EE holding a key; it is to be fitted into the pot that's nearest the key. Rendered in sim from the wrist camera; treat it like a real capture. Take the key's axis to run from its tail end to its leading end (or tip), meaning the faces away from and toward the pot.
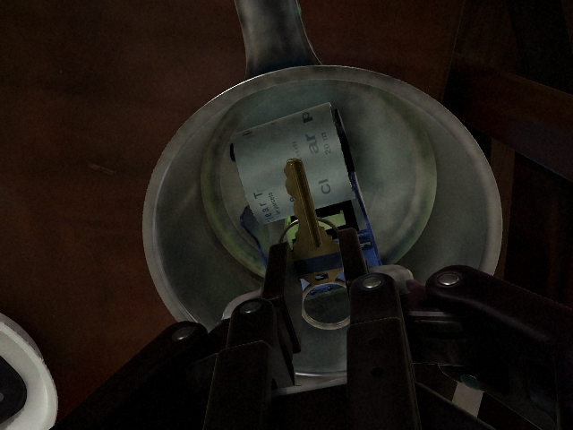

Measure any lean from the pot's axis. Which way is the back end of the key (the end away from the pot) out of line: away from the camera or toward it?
Away from the camera
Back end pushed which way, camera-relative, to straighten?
Toward the camera.
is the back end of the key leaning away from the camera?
yes
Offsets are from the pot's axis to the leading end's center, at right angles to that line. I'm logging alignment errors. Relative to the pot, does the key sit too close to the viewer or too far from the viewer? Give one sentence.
It sits too close to the viewer.
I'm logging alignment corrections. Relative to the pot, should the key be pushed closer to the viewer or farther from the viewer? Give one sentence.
It should be pushed farther from the viewer.
